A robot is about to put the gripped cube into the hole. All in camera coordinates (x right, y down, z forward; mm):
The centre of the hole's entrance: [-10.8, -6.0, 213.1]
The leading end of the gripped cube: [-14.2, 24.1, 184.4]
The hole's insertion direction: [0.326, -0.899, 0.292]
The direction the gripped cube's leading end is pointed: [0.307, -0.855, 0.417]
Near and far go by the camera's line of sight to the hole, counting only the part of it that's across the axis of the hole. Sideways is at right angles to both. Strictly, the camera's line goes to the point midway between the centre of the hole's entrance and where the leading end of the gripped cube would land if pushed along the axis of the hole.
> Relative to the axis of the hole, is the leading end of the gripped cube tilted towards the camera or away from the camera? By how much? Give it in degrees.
Away, 8°
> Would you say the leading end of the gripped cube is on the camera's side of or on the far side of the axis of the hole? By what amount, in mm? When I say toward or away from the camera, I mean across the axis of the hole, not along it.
Camera's side, 19.2 mm
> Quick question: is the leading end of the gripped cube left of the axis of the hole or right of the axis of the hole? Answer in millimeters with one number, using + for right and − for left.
6.1
